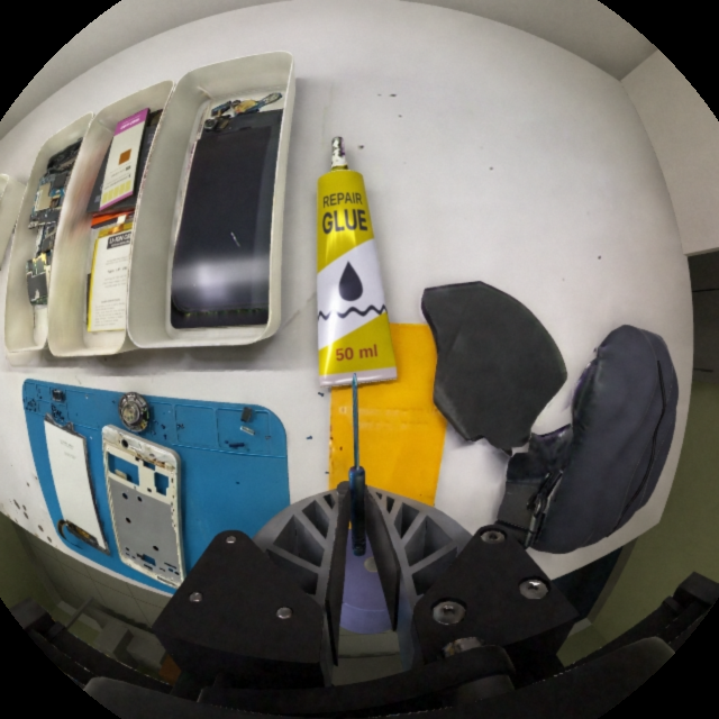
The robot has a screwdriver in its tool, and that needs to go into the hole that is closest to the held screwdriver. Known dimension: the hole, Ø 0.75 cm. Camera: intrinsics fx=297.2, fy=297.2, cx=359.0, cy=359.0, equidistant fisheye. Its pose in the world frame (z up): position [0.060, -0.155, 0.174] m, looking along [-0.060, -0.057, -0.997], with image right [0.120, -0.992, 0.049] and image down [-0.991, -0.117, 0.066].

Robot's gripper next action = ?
Tilt the screwdriver's rear end 5.2° to the right and 9.7° toward the viewer, pivoting on its leading end. Shift the screwdriver 7 mm to the right and 1 mm toward the viewer. Then guide it straight in.
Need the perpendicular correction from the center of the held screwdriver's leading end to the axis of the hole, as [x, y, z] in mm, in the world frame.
[0.1, -6.9, 1.7]
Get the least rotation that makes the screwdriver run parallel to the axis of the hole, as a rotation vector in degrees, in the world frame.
[2, -10, -3]
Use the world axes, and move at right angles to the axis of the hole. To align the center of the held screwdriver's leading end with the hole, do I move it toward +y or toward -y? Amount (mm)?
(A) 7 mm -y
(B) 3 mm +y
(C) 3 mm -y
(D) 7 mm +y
A
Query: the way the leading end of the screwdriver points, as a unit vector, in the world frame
[-0.98, -0.14, -0.11]
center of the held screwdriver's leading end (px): (359, 552)
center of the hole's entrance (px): (373, 564)
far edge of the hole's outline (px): (374, 557)
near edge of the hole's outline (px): (372, 570)
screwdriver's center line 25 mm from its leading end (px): (357, 510)
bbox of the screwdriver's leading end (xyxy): [352, 547, 366, 557]
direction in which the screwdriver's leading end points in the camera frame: [0.02, 0.98, 0.17]
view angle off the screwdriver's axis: 42.8°
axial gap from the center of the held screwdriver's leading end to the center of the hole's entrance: 8 mm
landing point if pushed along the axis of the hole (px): (358, 561)
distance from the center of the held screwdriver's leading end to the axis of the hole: 7 mm
